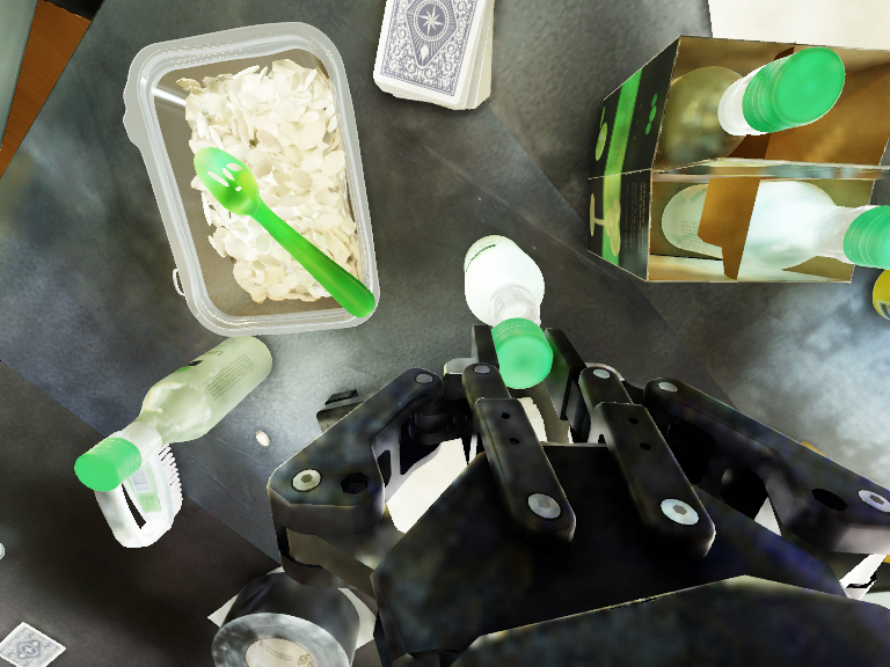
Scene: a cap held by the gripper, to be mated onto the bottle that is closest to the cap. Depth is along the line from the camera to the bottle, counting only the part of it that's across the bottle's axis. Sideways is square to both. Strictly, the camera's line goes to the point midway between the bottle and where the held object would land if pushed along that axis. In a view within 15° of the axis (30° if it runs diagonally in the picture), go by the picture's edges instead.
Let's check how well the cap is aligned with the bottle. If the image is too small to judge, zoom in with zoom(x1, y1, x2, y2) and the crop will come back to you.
zoom(450, 280, 580, 410)
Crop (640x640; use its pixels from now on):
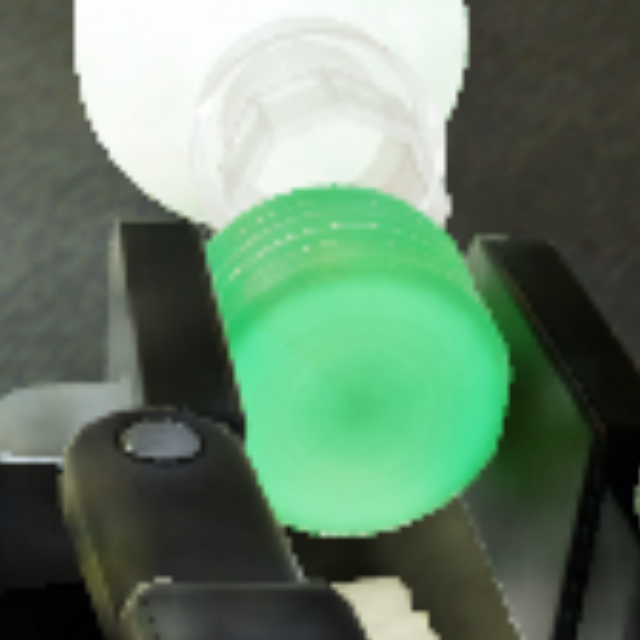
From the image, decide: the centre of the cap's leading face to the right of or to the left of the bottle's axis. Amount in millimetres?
4.9 mm left
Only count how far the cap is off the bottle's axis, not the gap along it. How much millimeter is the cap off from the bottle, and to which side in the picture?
4.9 mm to the left
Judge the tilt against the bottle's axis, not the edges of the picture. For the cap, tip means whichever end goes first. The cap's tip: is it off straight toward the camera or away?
Toward, by 5°.
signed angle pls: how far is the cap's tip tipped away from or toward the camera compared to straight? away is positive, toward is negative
-5°
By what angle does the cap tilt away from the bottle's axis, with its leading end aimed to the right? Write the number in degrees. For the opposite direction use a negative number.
-1
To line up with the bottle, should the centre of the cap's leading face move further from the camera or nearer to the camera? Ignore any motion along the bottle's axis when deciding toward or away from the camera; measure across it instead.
Nearer
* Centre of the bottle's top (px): (340, 209)
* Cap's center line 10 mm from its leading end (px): (340, 362)
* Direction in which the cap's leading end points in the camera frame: [0.00, -0.41, 0.91]
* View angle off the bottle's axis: 19°
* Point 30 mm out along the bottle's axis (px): (391, 326)
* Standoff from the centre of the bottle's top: 11.8 mm
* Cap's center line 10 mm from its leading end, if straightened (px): (335, 353)
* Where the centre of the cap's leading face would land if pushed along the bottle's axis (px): (304, 265)
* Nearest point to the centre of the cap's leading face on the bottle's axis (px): (358, 250)
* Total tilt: 5°
